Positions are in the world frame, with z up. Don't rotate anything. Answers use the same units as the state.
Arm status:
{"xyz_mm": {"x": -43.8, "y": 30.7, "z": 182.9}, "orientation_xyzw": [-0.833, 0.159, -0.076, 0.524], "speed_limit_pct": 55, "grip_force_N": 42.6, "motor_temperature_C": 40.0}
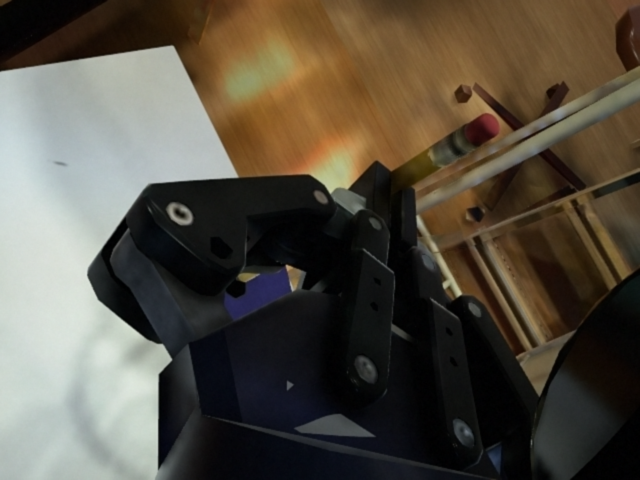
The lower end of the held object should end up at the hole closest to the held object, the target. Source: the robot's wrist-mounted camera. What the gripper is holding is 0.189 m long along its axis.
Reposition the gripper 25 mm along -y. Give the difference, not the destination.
{"x": 0.0, "y": -25.0, "z": 0.0}
